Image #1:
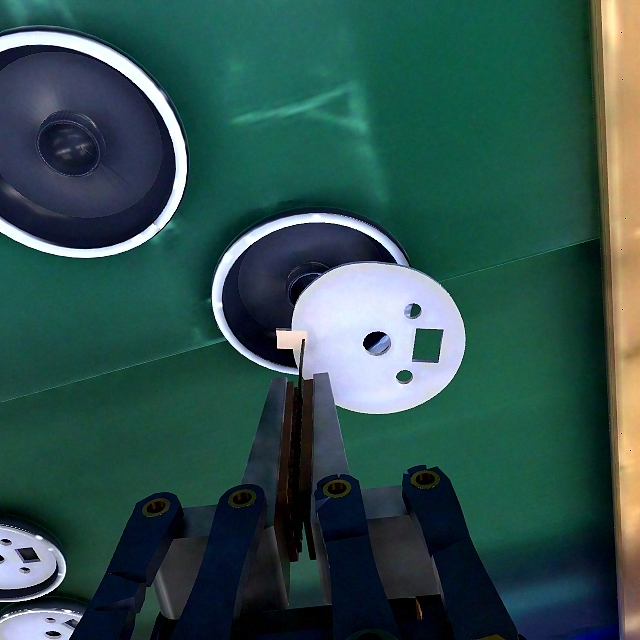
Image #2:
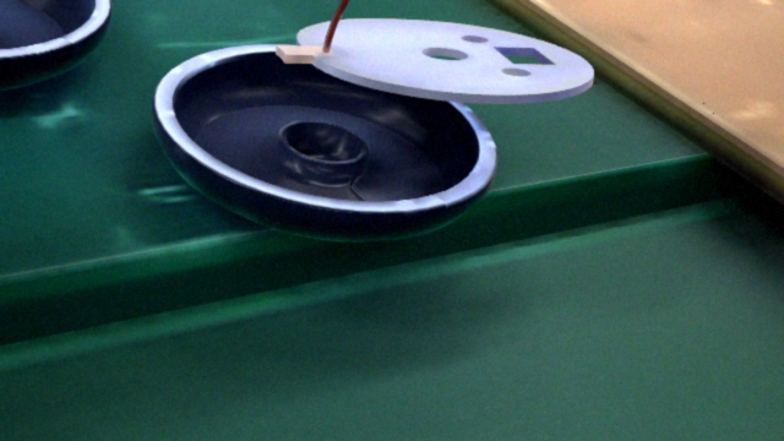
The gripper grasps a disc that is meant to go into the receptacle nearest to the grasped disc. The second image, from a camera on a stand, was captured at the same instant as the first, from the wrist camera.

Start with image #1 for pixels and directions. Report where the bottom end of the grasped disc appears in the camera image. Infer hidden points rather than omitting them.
(370, 342)
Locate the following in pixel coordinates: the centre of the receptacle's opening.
(313, 301)
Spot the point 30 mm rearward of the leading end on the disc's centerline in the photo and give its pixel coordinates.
(378, 396)
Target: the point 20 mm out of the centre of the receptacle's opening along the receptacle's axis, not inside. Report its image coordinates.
(317, 340)
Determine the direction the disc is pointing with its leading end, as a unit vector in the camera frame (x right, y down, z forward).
[-0.02, -0.47, 0.88]
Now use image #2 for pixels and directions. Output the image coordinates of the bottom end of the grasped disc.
(434, 62)
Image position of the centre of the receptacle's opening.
(328, 120)
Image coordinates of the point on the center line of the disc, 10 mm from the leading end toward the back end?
(439, 10)
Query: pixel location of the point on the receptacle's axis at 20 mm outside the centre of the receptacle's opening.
(346, 24)
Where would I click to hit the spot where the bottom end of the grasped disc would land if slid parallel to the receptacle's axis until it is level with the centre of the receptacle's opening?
(417, 135)
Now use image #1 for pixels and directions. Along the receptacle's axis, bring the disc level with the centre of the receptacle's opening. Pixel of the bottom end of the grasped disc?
(364, 311)
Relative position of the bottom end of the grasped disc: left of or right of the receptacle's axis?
right
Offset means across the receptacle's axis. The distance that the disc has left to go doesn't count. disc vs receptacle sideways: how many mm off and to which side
16 mm, right
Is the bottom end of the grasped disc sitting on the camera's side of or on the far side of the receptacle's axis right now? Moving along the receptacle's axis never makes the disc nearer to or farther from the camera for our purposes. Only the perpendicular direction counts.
far side
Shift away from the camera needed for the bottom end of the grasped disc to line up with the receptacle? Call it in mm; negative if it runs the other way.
-7
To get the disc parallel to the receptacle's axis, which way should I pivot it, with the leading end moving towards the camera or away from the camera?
towards
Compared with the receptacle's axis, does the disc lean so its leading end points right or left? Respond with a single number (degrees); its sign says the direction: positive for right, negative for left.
1
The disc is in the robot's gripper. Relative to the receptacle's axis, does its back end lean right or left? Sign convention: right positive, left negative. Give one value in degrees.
-1
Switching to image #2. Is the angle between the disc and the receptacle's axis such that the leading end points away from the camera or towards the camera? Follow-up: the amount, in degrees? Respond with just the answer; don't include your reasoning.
towards, 9 degrees
